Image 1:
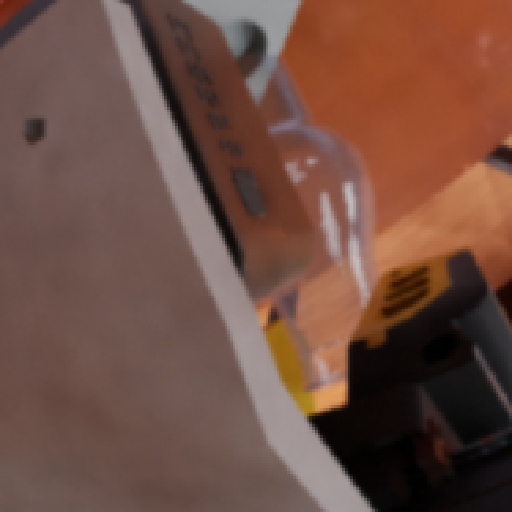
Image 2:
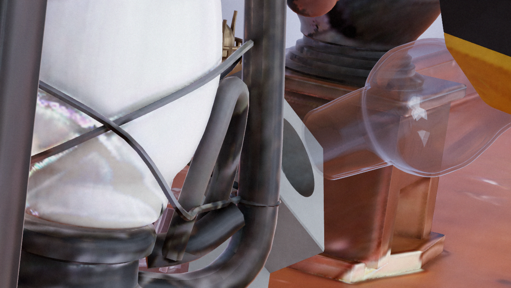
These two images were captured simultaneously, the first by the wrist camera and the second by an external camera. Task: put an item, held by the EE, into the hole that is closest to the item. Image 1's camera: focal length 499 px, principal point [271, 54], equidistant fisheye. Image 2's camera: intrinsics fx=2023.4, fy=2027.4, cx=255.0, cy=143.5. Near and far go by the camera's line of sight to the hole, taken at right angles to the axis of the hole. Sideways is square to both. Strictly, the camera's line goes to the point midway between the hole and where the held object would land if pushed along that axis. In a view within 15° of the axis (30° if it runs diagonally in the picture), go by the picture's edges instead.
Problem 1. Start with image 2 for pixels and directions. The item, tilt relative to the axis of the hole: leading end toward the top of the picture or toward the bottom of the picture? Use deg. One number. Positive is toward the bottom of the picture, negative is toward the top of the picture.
-3
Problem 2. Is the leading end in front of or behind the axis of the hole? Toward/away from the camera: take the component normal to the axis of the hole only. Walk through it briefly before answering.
Image 2: leading end at [324, 144], hole at [292, 156]
Image 1: leading end at [249, 75], hole at [228, 57]
Let g be the gap along the axis, d the offset away from image 2's camera, and s the offset downward in image 2
s ≈ 0.6 mm
In image 2 it looks 12.7 mm out along the axis: 0.94 g + 0.34 d = 12.7
In image 1 it looks 2.1 mm across the axis (right is positive): 0.99 d + 0.11 s = 2.1
Solving: g = 12.8 mm, d = 2.1 mm
=> behind
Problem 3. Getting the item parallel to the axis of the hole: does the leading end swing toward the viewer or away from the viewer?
toward
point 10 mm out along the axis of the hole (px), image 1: [240, 74]
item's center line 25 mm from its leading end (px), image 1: [270, 134]
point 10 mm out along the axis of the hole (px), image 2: [315, 146]
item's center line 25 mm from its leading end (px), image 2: [377, 126]
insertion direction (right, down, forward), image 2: [-0.86, 0.37, 0.36]
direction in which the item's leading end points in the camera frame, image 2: [-0.76, 0.28, 0.59]
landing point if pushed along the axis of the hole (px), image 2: [295, 157]
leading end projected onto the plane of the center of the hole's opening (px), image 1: [233, 54]
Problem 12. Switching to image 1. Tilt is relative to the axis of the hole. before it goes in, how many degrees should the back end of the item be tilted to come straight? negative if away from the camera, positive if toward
+5°
